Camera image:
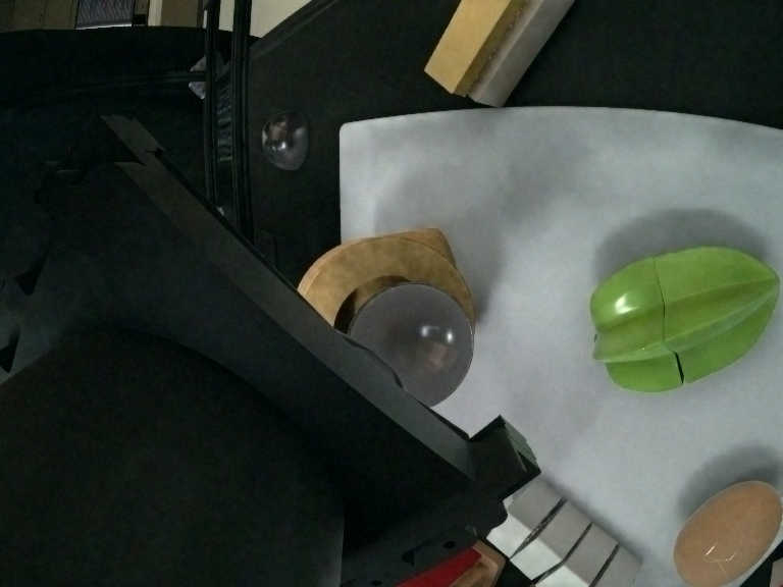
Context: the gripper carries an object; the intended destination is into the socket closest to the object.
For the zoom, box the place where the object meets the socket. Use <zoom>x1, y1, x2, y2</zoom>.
<zoom>270, 250, 500, 480</zoom>
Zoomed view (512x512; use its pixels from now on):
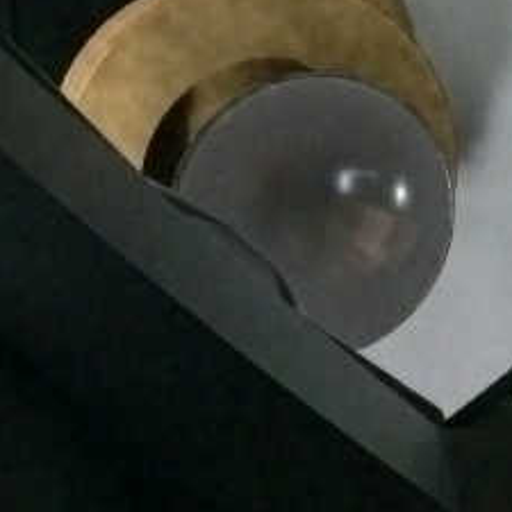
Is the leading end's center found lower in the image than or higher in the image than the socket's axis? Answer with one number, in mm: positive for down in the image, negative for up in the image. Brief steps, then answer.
Leading end at (282, 195), socket at (271, 186)
Gap along the axis ≈ 0.6 mm
Pushed straight in, it lands at (281, 194)
Its miss has a component of 9.5 px down in the image
Scale that way ≈ 4.82 px/mm
Offset = 9.5 / 4.82 = 2.0 mm
Answer: 2.0
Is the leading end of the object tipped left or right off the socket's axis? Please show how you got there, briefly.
Leading end at (282, 195)
20 mm back along its center line: (309, 214)
If it were straight, that would be at (316, 220)
The difference has a component of 7.5 px left
At about 5.29 px/mm, that's 7.5 / 5.29 = 1.4 mm
Its tail end leans asin(1.4 / 20) = 4° that way, so its leading end points right
Answer: Right
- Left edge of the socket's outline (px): (139, 194)
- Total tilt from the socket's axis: 5°
